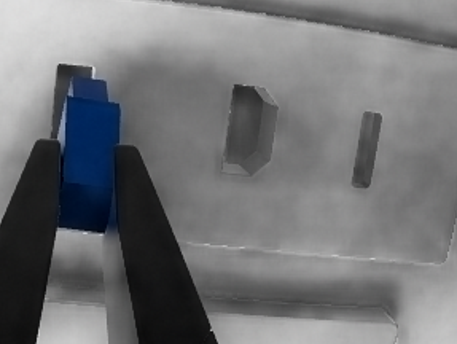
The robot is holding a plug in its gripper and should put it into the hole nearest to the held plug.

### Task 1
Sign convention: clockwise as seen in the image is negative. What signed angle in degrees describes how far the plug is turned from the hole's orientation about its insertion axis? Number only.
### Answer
-4
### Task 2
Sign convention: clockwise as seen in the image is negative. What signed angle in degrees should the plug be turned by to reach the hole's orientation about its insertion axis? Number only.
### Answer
4
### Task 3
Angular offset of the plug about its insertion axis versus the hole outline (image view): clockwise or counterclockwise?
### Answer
clockwise
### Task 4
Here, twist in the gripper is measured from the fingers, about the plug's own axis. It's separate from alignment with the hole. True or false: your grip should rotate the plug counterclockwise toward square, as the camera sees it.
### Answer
True
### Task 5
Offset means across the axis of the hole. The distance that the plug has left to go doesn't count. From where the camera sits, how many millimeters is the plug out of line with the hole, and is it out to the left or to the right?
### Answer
2 mm, to the right
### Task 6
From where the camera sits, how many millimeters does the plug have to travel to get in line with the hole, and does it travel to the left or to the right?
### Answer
2 mm, to the left
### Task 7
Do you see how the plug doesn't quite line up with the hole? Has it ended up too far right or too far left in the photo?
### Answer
It's ended up too far right.
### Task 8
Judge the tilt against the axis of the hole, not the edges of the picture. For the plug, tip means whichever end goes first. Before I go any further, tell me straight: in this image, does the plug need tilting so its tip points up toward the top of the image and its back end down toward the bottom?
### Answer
No
